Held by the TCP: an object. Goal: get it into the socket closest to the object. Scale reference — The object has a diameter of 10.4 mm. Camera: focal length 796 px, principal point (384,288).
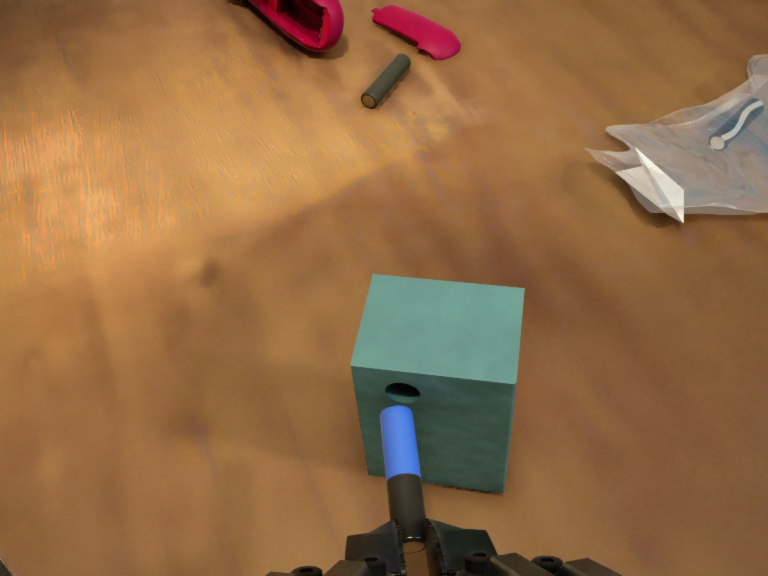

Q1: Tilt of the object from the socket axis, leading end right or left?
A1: Left
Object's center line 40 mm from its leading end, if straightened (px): (372,531)
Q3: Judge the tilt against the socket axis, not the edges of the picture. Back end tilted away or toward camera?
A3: toward
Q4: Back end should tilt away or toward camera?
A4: away
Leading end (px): (395,410)
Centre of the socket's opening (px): (402,393)
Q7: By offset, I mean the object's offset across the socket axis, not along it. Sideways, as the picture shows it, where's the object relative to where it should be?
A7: Too far left
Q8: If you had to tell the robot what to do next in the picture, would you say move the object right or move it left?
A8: I'd say move it right.
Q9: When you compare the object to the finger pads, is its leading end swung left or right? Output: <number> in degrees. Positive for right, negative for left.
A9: -3
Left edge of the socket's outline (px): (385,389)
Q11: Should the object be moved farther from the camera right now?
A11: No
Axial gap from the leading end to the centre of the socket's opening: 5.0 mm
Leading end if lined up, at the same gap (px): (400,406)
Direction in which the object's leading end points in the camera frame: [-0.09, -0.76, 0.65]
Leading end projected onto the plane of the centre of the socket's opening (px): (398,397)
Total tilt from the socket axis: 15°
